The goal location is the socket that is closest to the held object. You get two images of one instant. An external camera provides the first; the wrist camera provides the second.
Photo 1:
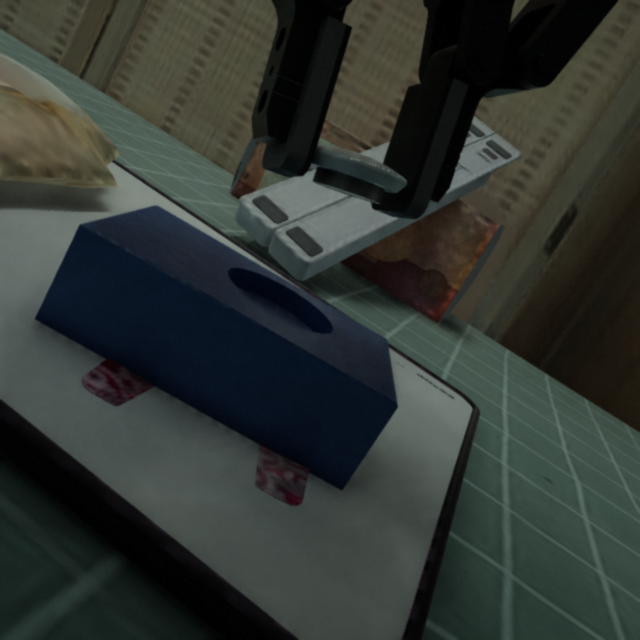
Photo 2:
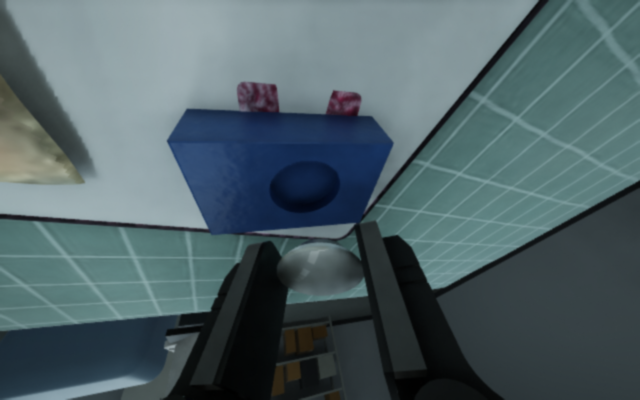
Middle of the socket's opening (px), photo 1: (281, 299)
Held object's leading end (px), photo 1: (346, 192)
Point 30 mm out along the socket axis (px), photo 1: (335, 207)
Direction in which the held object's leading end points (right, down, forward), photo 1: [-0.31, 0.94, 0.15]
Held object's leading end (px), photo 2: (320, 255)
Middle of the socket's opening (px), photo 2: (305, 189)
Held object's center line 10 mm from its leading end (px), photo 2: (320, 282)
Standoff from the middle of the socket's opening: 34.8 mm
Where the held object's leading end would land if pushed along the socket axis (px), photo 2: (306, 190)
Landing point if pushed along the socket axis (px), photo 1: (283, 300)

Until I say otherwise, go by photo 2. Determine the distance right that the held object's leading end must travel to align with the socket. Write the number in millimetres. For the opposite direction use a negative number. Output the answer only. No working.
-0.5

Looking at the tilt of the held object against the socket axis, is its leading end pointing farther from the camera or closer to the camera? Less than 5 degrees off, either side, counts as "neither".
Farther

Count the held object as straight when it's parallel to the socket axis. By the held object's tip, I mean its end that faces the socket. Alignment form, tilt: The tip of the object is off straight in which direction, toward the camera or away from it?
The tip is off straight by 9° away from the camera.

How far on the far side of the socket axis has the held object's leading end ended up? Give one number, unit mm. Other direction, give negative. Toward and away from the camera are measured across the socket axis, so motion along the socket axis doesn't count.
0.2

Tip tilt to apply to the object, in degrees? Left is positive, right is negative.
+11°

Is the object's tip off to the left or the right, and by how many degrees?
The right, 11°

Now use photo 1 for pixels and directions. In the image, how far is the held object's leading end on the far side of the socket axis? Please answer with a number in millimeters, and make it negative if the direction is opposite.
-0.1

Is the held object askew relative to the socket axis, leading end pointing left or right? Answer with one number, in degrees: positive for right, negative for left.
12
